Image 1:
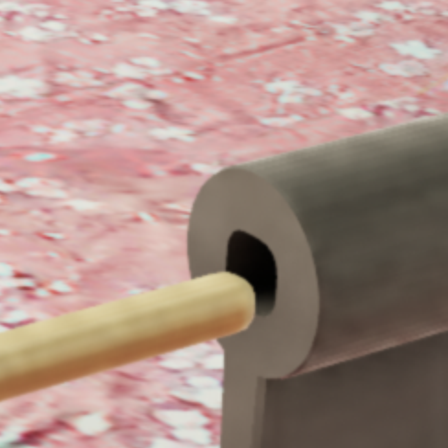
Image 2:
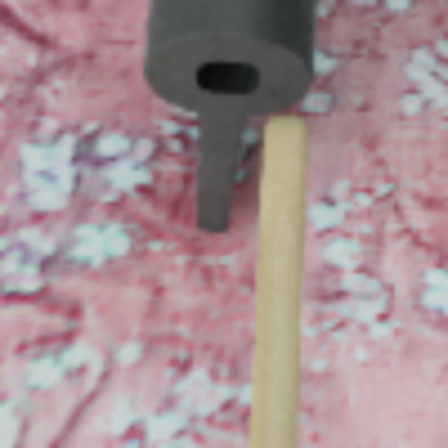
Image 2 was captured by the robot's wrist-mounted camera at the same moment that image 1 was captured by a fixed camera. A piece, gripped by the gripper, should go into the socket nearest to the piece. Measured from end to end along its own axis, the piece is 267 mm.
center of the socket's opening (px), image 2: [228, 78]
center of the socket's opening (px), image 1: [251, 273]

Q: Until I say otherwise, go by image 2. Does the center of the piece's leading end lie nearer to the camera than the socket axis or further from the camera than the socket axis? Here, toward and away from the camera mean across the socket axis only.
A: nearer
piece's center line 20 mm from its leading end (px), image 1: [110, 335]
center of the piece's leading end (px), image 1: [246, 297]
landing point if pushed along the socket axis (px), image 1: [300, 282]
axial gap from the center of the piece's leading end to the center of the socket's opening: 8.4 mm
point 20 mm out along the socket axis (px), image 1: [120, 308]
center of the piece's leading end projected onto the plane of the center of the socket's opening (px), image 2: [289, 73]
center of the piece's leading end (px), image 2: [287, 119]
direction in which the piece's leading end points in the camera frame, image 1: [0.81, -0.17, 0.56]
